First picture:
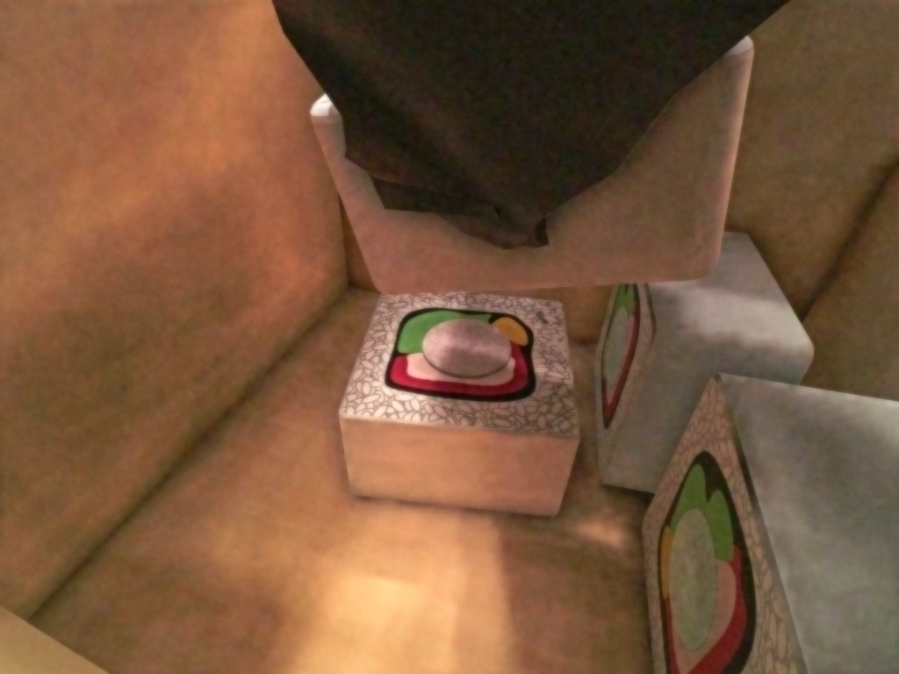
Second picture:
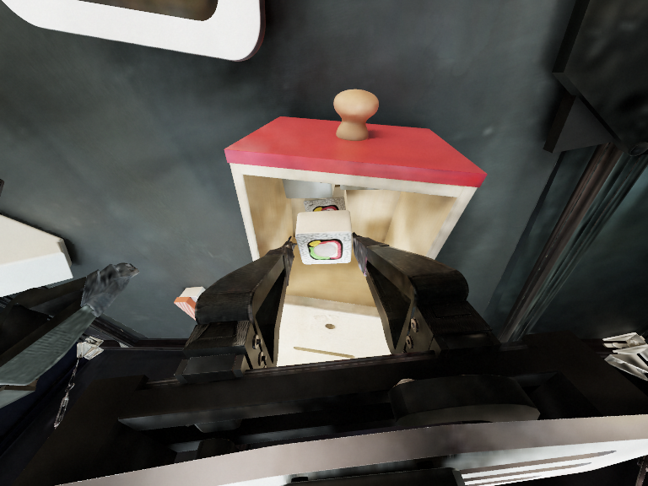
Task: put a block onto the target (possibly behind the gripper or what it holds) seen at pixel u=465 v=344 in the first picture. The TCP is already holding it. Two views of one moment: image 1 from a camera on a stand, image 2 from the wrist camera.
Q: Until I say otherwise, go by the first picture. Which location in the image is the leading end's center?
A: (541, 211)
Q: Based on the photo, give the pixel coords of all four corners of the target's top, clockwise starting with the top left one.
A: (383, 280), (561, 294), (583, 434), (335, 412)
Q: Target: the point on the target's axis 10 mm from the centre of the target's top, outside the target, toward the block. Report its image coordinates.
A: (469, 296)
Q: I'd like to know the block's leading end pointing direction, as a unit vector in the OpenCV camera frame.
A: [0.22, 0.73, 0.65]
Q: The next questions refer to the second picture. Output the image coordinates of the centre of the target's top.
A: (326, 217)
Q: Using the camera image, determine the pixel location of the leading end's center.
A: (325, 227)
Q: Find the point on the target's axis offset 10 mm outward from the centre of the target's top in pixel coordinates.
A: (325, 224)
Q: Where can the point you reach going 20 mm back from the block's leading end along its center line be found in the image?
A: (325, 248)
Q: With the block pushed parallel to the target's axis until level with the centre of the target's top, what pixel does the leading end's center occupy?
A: (328, 208)
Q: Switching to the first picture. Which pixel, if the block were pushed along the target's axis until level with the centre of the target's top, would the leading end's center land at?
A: (517, 362)
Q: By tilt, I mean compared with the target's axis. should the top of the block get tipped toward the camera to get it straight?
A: no
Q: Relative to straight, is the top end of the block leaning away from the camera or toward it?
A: It leans 4.9 degrees toward the camera.
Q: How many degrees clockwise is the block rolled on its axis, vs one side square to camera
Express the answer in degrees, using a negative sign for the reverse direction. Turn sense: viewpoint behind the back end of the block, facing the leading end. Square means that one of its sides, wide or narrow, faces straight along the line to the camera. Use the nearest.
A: 7.9
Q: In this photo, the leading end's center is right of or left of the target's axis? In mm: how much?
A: Right, 9.2 mm
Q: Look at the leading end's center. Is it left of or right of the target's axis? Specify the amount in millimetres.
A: Right, 9.2 mm
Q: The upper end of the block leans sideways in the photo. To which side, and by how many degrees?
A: Left, 14.0°
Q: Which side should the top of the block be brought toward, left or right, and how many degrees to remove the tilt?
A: Right, 14.0°
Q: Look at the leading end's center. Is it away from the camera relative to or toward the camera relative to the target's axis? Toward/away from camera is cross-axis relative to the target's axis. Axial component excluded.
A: Toward
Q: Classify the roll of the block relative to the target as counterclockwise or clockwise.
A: Clockwise
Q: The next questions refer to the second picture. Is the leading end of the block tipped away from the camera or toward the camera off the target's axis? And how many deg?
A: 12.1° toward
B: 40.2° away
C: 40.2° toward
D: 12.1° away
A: A
